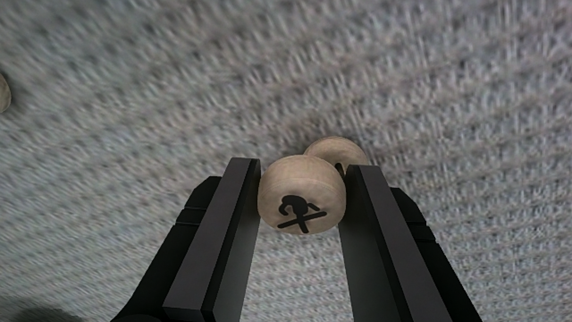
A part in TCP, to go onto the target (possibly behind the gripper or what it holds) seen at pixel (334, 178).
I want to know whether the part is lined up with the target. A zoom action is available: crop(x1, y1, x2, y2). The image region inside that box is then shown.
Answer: crop(180, 10, 420, 250)
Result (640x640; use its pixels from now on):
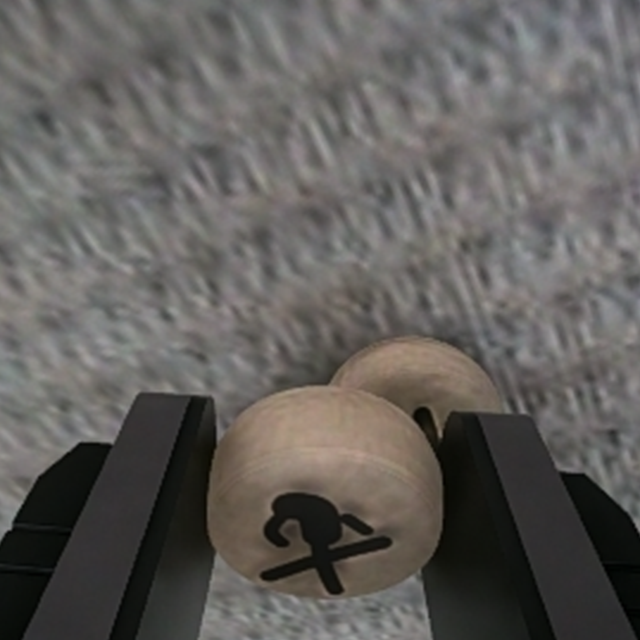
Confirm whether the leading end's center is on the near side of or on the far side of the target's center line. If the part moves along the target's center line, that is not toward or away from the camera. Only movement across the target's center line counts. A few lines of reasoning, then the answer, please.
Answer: Leading end at (323, 461), target at (412, 449)
Gap along the axis ≈ 11.1 mm
Pushed straight on, it lands at (324, 410)
Its miss has a component of 47.3 px to the near side
Scale that way ≈ 6.41 px/mm
Offset = 47.3 / 6.41 = 7.4 mm
Final answer: Near side
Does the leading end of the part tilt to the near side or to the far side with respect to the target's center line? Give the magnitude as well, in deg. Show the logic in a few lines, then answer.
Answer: Leading end at (323, 461)
10 mm back along its center line: (322, 533)
If it were straight, that would be at (322, 521)
The difference has a component of 13.0 px to the far side
At about 7.61 px/mm, that's 13.0 / 7.61 = 1.7 mm
Its back end leans asin(1.7 / 10) = 10° that way, so its leading end points to the near side
Final answer: 10° to the near side
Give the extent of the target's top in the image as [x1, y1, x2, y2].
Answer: [323, 370, 505, 517]
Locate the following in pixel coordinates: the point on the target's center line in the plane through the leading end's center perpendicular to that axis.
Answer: (423, 505)
